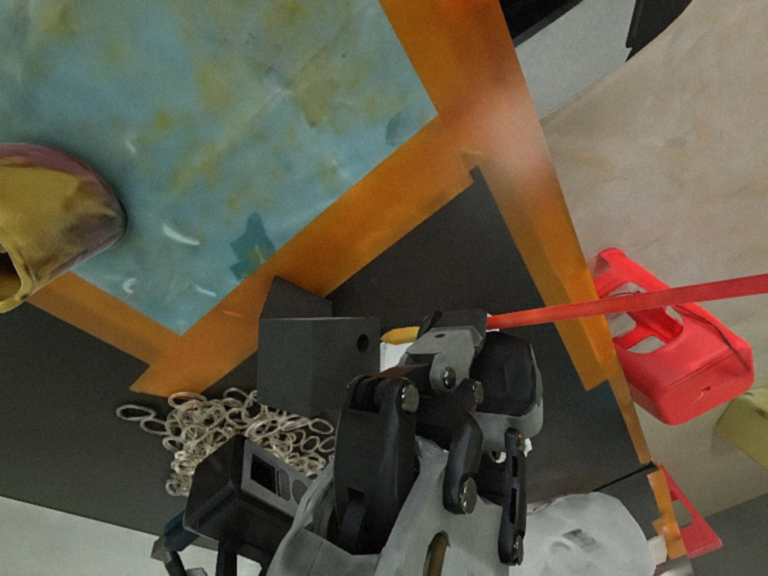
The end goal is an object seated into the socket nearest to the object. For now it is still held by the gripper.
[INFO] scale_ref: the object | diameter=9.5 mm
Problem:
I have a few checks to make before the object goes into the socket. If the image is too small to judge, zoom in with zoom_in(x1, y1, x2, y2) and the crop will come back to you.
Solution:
zoom_in(310, 280, 410, 380)
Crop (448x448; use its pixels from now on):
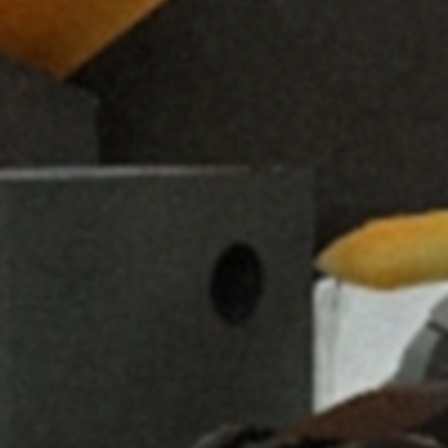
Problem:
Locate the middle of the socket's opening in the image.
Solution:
[237, 284]
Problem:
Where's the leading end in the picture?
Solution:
[314, 265]
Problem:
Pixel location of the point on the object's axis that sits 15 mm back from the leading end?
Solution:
[403, 252]
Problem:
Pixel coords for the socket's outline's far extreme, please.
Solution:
[263, 286]
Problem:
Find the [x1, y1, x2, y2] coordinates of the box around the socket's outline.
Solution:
[210, 242, 263, 327]
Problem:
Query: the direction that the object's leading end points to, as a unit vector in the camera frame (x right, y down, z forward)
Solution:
[-0.79, 0.21, 0.57]
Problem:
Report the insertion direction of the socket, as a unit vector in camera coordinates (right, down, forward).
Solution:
[-0.82, 0.05, 0.57]
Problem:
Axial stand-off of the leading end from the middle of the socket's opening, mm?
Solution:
5.9 mm
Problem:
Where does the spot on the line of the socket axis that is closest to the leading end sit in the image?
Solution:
[272, 287]
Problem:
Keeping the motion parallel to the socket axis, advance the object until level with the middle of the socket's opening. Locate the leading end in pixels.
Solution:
[280, 263]
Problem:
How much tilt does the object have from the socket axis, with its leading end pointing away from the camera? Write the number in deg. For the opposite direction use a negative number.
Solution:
3
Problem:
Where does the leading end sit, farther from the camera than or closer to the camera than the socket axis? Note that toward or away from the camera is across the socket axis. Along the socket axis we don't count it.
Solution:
Farther
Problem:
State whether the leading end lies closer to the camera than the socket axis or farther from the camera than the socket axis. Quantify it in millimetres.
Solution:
9.4 mm farther
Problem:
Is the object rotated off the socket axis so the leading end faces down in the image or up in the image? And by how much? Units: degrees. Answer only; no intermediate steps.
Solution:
9° down
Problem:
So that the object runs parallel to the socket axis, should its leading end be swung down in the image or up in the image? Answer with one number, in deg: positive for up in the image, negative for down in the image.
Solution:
9
